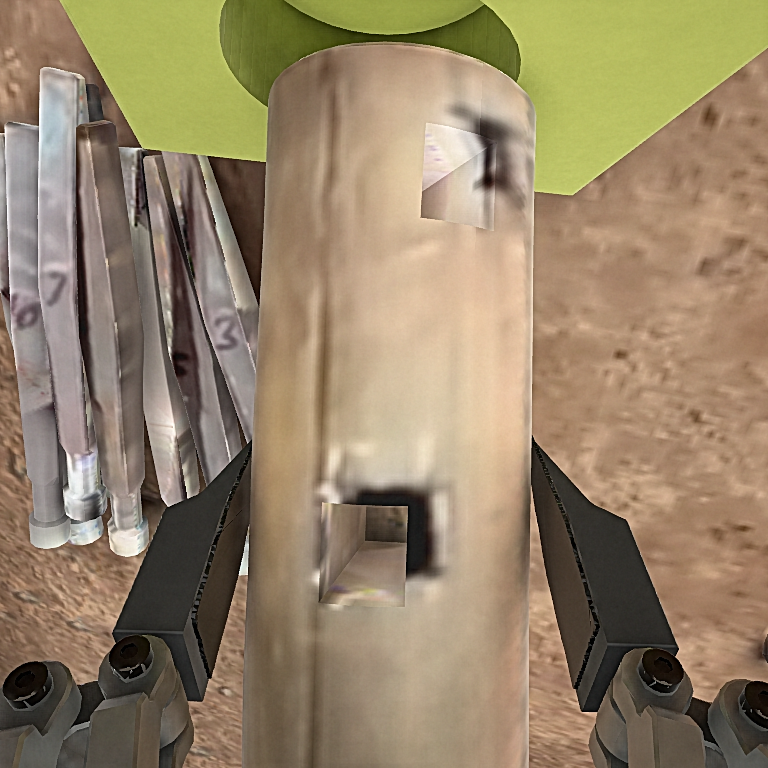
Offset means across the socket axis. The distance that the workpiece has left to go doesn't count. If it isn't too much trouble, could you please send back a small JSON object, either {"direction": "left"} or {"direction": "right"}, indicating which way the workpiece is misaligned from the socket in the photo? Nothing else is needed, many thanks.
{"direction": "right"}
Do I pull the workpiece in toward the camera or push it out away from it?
Pull it in toward the camera, 14.1 mm.
